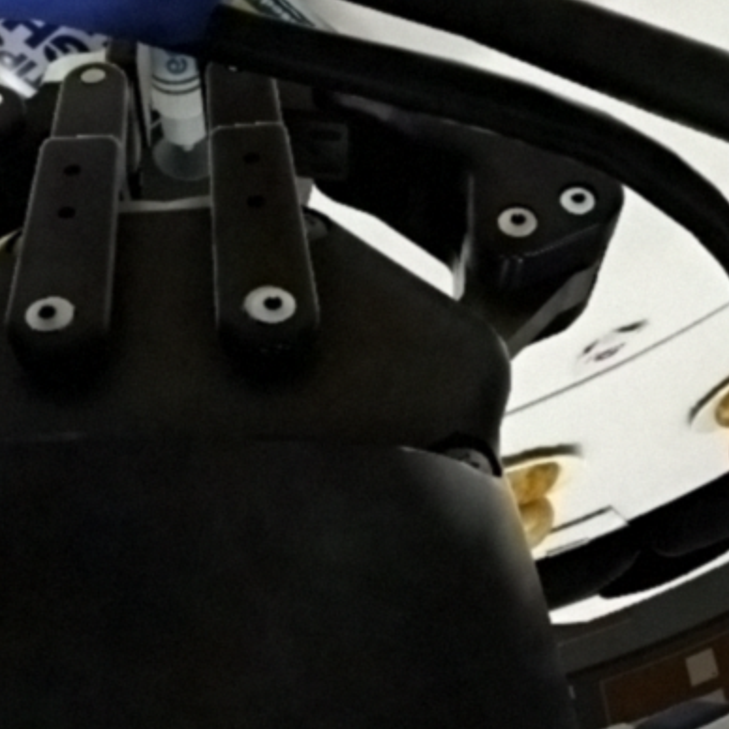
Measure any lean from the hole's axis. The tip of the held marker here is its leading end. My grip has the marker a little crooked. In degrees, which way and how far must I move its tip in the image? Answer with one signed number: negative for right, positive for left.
8°

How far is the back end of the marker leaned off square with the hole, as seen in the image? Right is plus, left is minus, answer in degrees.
-8°

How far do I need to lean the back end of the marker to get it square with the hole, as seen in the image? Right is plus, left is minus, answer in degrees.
8°
